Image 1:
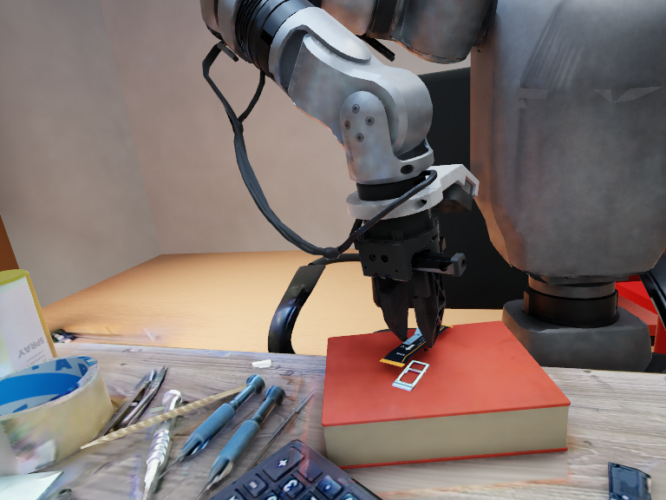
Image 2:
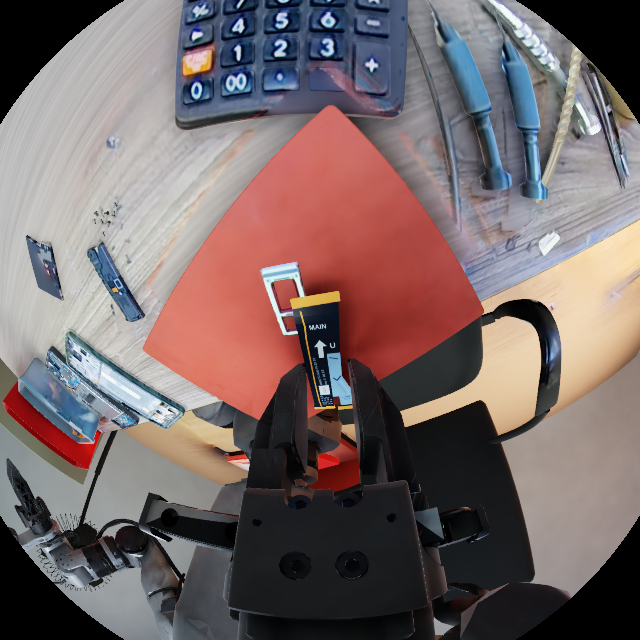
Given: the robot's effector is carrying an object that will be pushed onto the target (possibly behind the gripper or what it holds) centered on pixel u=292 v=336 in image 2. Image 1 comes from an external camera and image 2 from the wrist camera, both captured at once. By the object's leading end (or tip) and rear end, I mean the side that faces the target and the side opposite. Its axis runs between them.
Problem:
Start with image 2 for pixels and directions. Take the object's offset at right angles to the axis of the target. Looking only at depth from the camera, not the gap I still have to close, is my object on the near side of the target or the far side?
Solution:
It's on the far side.
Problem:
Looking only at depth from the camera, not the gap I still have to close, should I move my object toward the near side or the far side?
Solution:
Toward the near side.
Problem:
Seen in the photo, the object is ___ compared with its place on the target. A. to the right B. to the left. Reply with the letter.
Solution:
A
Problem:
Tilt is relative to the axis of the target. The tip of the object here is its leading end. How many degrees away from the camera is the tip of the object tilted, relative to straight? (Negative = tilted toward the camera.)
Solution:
-5.0°
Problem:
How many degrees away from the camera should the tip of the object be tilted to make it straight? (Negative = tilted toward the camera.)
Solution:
5.0°
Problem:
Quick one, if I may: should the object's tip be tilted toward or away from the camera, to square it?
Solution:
Away
